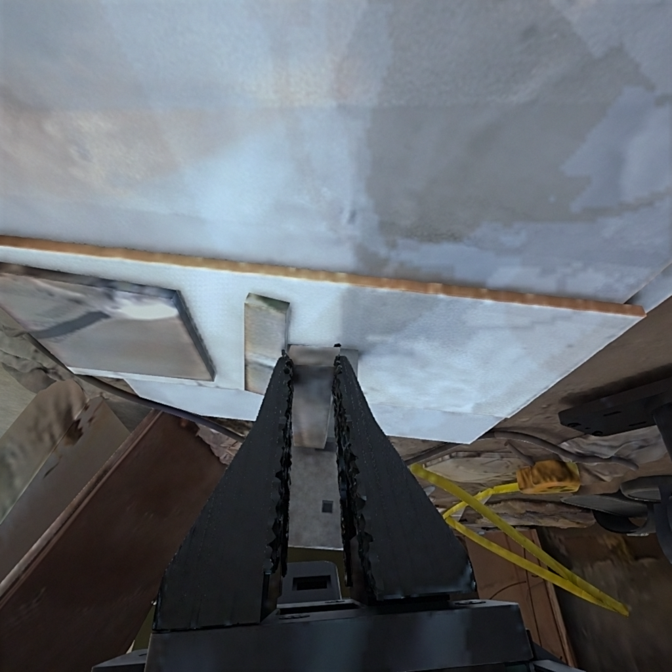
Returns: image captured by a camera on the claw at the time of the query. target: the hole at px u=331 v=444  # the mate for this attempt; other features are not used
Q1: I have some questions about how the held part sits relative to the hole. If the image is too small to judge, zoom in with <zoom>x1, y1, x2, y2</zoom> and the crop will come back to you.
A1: <zoom>270, 400, 380, 510</zoom>
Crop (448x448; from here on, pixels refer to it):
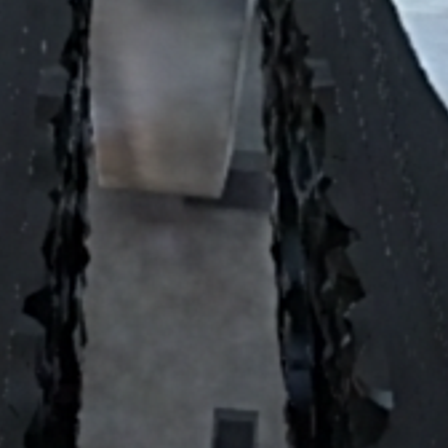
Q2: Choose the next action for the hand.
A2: Roll the held part 3° counterclockwise, as seen from its tail end. Shift the held part 0.0125 m right. Then guide it straight in.
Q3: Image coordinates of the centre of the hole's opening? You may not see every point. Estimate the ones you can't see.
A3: (250, 180)
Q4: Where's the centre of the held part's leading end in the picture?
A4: (166, 166)
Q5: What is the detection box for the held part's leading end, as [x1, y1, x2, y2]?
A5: [99, 134, 232, 200]
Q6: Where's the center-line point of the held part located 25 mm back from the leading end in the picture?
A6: (167, 112)
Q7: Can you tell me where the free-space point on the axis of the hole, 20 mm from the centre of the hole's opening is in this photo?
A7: (259, 137)
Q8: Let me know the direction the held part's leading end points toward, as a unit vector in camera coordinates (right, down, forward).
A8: [-0.06, 0.53, 0.85]
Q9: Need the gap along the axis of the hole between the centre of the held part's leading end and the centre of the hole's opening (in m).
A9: 0.0006 m
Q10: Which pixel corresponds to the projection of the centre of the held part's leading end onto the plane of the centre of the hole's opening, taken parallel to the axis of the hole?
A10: (166, 168)
